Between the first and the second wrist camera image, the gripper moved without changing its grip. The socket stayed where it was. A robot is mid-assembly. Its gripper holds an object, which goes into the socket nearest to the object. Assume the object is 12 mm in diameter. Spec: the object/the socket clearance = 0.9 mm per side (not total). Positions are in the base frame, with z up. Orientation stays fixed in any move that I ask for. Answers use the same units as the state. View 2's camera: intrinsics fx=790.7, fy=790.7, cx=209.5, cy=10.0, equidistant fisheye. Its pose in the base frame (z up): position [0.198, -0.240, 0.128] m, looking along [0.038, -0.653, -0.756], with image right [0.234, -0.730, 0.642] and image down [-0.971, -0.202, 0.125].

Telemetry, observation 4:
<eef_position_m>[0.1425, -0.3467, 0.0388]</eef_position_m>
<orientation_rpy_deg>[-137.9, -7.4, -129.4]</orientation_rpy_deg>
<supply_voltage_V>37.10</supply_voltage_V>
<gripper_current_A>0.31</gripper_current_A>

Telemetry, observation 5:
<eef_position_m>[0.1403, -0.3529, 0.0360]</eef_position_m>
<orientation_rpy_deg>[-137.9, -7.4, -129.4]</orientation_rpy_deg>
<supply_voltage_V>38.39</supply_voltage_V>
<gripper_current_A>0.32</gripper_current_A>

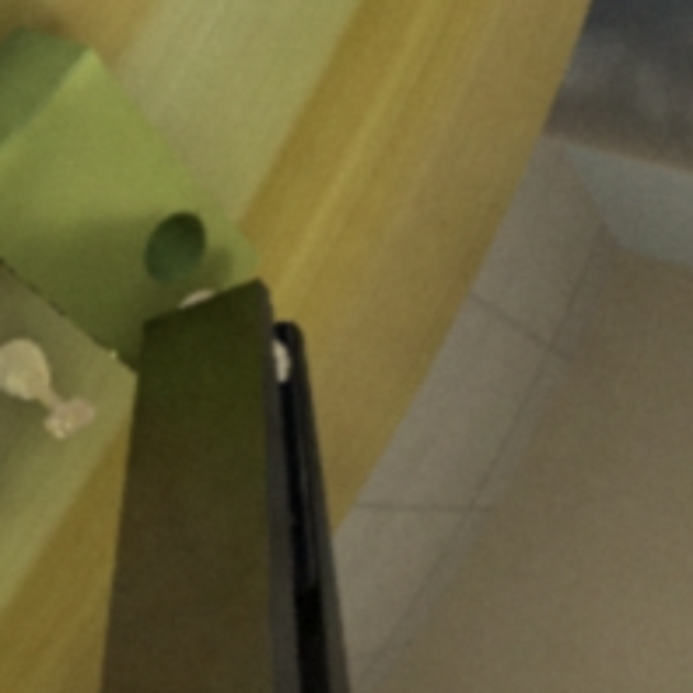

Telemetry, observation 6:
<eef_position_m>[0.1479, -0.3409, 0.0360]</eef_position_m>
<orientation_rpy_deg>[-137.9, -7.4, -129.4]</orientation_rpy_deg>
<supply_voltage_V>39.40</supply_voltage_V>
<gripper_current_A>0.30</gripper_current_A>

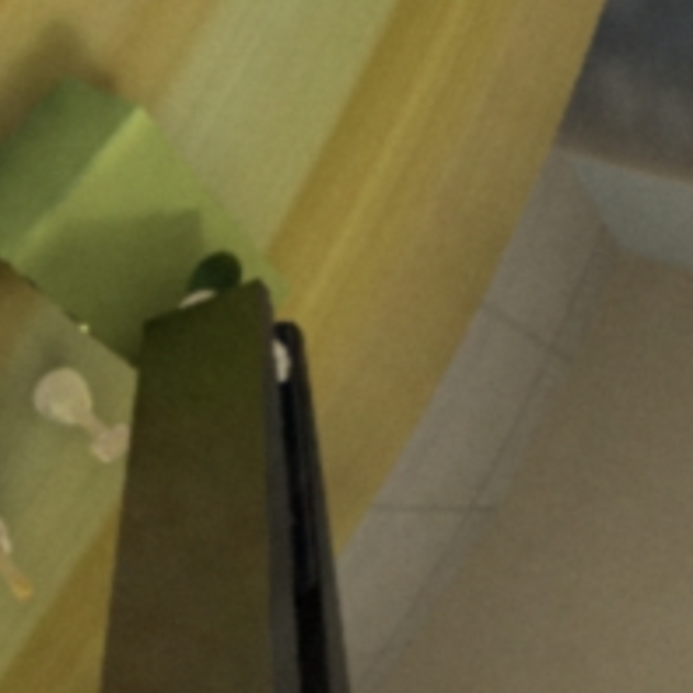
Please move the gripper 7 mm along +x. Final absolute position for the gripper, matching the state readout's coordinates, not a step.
[0.1549, -0.3409, 0.0360]
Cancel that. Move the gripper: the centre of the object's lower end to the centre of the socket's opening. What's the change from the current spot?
[0.0058, -0.0050, -0.0034]
